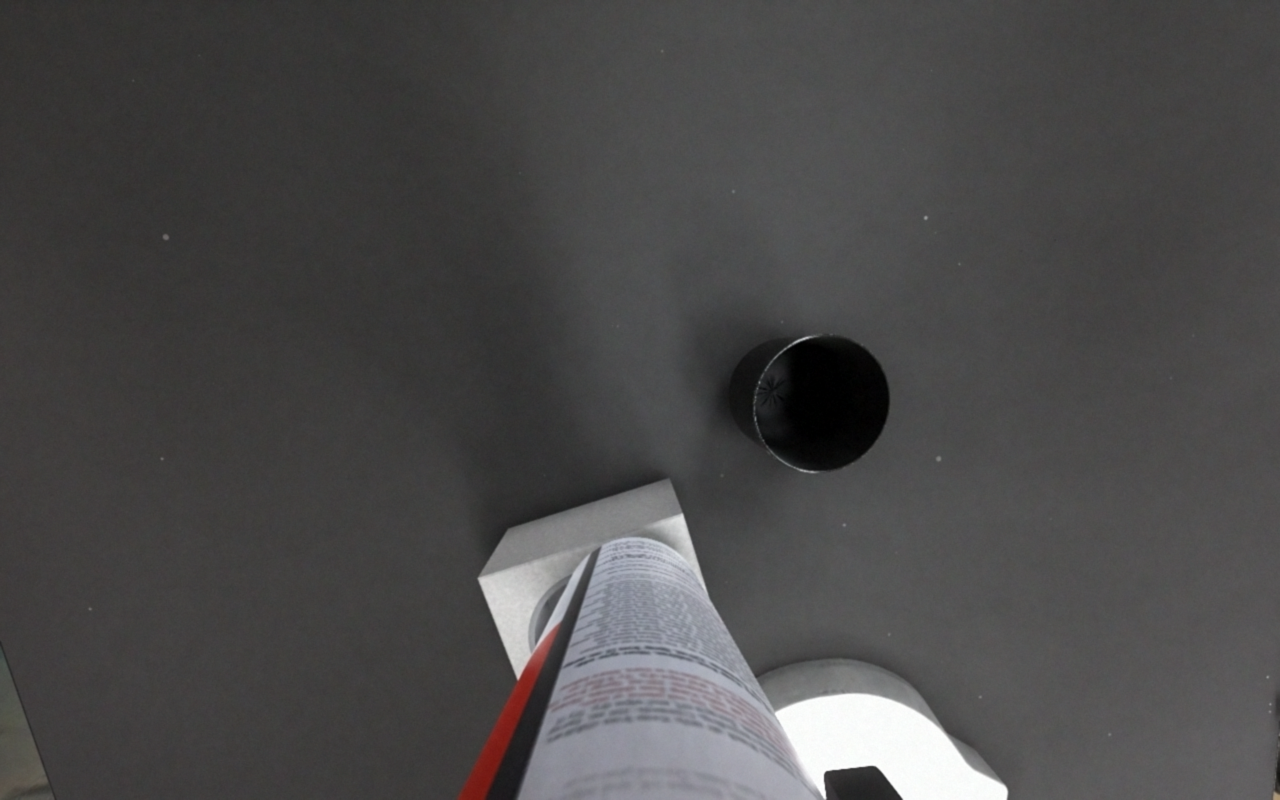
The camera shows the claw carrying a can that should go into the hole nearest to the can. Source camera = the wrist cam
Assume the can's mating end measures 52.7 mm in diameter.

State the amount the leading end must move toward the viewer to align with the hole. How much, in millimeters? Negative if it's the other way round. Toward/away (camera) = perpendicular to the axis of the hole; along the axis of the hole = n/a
-19.5
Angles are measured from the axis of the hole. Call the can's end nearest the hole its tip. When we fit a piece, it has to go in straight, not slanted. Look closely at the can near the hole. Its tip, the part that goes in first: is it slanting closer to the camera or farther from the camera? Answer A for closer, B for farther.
B
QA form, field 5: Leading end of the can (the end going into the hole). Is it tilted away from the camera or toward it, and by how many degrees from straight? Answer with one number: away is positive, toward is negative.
15.8°
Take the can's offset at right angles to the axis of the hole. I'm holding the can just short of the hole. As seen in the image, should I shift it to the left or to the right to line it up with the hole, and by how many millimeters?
To the left, 12.9 mm
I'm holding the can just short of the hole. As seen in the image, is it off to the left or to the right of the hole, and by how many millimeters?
To the right, 12.9 mm
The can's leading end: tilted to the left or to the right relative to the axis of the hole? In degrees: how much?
1.7° right
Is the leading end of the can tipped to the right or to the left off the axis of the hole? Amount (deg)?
1.7° right
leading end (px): [633, 606]
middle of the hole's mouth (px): [600, 635]
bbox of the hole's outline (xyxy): [534, 574, 665, 694]
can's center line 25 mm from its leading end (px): [634, 634]
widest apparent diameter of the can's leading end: 145 px
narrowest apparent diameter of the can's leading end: 136 px
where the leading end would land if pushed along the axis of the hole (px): [633, 590]
